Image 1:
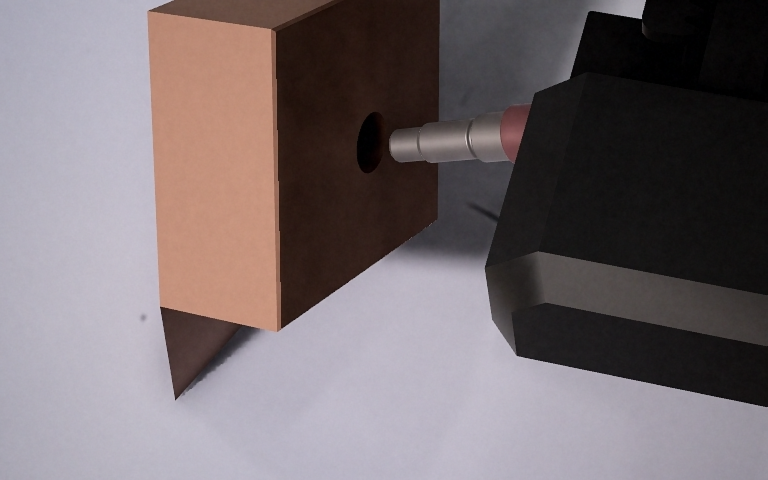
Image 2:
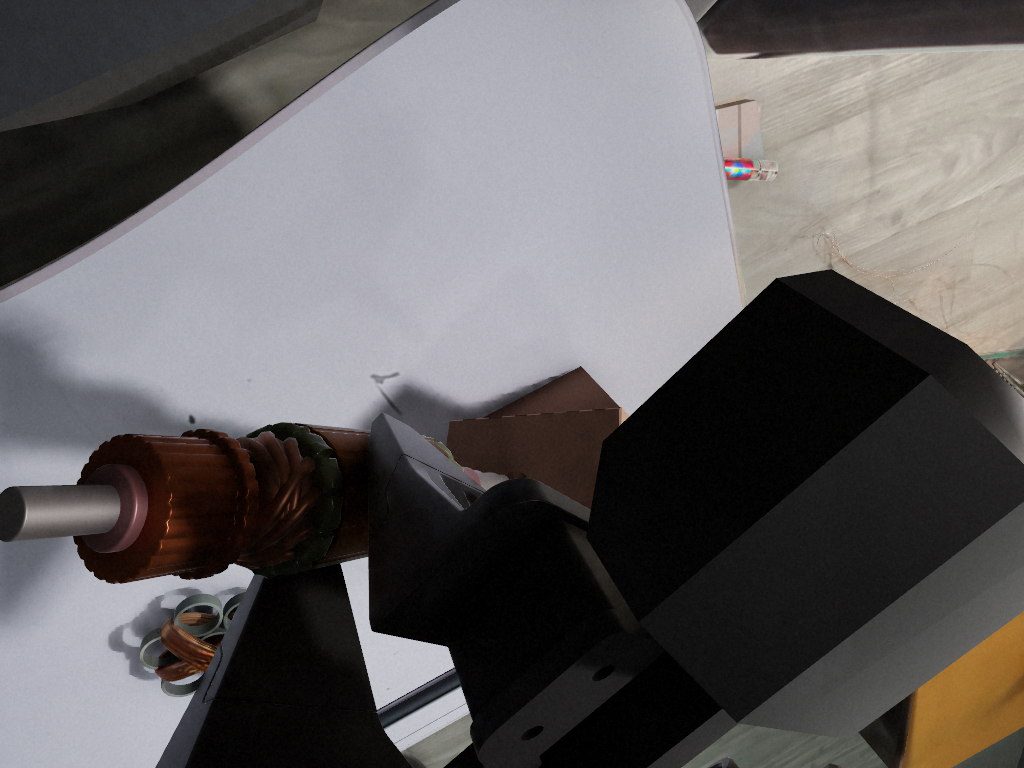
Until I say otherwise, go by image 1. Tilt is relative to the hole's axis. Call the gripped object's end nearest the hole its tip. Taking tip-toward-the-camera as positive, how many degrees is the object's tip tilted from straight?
-10 degrees

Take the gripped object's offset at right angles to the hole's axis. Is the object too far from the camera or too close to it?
Too far from the camera, by 2.5 mm.

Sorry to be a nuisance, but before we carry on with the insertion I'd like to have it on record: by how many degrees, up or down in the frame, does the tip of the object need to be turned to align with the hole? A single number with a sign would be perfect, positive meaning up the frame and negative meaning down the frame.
+12°

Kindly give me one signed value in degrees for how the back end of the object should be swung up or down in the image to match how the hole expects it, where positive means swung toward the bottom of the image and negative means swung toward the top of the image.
+12°

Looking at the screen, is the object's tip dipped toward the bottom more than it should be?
Yes
